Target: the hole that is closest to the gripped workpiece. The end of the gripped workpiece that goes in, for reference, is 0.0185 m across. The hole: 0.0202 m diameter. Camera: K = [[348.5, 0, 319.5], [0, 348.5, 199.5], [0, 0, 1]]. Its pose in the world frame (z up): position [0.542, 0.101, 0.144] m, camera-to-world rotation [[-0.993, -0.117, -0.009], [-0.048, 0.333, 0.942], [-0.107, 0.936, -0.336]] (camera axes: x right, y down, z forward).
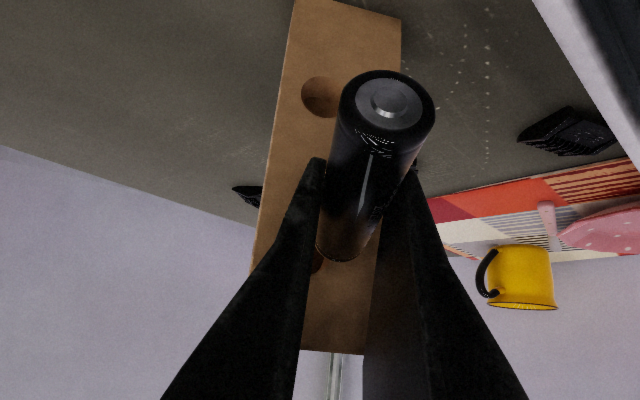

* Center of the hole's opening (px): x=307, y=245
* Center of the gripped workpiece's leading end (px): x=339, y=238
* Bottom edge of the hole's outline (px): x=307, y=274
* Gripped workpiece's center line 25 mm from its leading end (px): x=351, y=206
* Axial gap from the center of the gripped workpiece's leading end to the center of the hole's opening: 4.9 mm
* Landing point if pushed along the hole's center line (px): x=335, y=241
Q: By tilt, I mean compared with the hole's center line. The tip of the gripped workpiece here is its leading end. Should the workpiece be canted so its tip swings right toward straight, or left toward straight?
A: Left
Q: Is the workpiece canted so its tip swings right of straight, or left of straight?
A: Right
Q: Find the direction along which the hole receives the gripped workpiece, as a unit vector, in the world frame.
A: [0.18, 0.98, 0.00]
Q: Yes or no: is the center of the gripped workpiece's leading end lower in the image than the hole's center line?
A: No
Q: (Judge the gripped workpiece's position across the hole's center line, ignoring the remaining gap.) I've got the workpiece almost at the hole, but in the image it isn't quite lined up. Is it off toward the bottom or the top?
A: top
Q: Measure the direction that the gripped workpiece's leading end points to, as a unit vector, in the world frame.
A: [0.03, 0.99, 0.15]
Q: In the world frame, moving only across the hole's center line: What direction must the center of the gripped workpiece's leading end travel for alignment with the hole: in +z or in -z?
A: +z
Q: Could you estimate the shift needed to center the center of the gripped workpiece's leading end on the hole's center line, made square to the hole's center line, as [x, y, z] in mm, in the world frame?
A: [9.9, -1.8, 3.1]
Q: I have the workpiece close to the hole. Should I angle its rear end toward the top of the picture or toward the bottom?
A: Bottom
